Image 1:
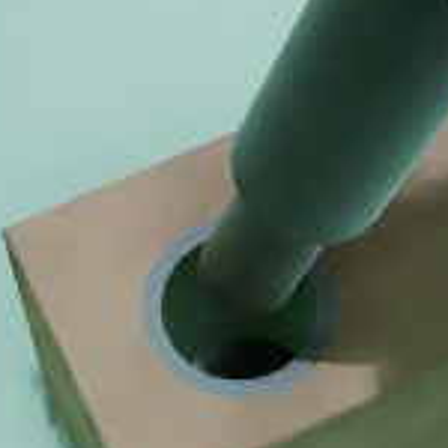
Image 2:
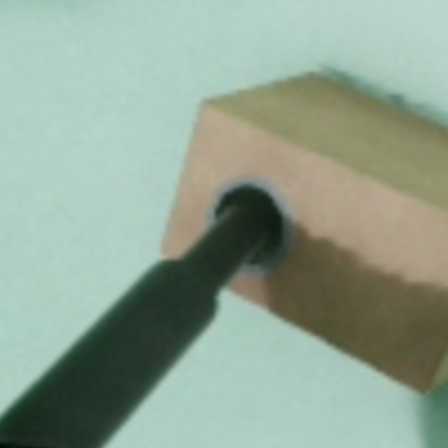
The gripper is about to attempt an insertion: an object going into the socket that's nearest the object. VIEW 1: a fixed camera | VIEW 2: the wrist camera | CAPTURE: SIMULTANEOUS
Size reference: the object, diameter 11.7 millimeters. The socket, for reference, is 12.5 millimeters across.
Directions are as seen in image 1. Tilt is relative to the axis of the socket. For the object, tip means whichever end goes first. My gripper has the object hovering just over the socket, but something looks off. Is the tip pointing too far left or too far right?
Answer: Too far left.
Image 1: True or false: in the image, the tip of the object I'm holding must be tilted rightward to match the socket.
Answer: True
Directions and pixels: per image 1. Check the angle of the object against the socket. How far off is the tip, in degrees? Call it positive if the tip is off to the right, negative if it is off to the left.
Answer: -13°
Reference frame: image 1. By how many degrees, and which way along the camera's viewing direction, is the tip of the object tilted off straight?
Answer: 4° away from the camera
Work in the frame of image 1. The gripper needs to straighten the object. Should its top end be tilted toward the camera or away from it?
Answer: away
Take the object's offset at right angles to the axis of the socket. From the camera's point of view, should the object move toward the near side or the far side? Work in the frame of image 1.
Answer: Toward the near side.
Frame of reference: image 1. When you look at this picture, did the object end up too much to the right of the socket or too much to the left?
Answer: right
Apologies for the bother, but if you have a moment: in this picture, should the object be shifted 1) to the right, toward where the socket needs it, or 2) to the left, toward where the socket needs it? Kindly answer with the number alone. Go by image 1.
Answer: 2
